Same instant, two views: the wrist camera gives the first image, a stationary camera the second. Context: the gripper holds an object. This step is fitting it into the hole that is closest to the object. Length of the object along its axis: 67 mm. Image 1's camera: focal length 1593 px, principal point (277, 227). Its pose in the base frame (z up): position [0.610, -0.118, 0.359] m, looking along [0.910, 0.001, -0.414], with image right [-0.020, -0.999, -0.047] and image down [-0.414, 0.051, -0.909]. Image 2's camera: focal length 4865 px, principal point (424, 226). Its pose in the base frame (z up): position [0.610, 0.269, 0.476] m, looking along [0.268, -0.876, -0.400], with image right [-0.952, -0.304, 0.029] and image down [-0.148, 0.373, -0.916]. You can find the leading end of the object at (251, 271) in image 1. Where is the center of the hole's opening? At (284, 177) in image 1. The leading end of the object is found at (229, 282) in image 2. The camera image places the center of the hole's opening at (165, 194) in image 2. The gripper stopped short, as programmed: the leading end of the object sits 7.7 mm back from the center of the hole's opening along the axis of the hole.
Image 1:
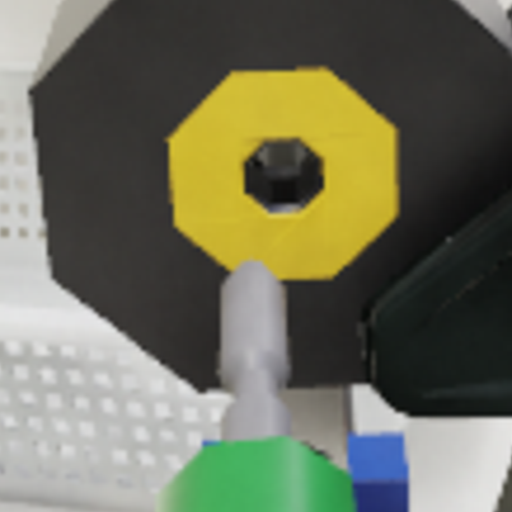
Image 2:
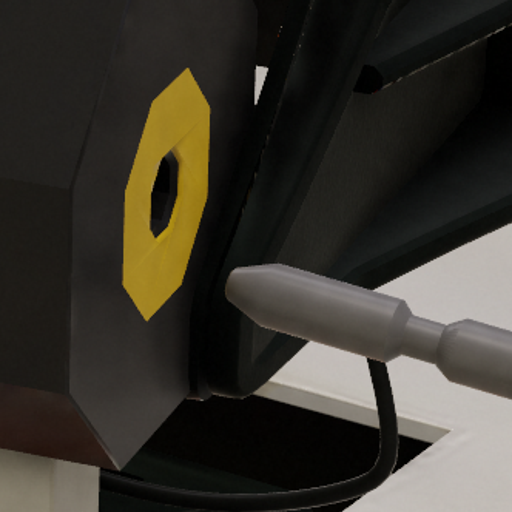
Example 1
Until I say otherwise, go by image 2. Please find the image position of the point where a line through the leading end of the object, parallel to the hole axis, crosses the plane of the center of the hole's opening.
(150, 268)

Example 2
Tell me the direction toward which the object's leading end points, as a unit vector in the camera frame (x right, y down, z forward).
[-0.94, -0.27, 0.21]

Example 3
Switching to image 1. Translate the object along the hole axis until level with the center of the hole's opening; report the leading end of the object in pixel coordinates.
(251, 235)

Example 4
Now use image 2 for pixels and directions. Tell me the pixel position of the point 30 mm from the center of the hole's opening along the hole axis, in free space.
(475, 248)

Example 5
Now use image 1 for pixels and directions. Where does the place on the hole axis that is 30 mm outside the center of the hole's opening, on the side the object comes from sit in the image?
(293, 328)

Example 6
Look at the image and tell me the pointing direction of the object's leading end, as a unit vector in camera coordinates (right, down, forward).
[-0.03, -0.53, 0.85]

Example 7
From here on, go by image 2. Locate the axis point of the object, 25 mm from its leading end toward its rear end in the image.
(485, 358)

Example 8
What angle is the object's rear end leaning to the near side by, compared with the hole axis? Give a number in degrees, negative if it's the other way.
-3

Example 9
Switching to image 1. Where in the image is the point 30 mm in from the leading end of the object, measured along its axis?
(257, 483)

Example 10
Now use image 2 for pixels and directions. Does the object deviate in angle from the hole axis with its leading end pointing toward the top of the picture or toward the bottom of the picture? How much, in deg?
Up, 6°

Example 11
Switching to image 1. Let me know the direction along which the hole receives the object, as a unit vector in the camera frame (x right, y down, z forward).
[-0.02, -0.43, 0.90]

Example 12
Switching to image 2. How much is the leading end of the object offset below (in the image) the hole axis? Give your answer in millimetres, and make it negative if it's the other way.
+7.0

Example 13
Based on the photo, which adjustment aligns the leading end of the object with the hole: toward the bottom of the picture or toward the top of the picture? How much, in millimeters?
Up, 7.0 mm

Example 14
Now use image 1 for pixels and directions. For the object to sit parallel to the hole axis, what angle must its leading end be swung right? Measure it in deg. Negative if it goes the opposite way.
0
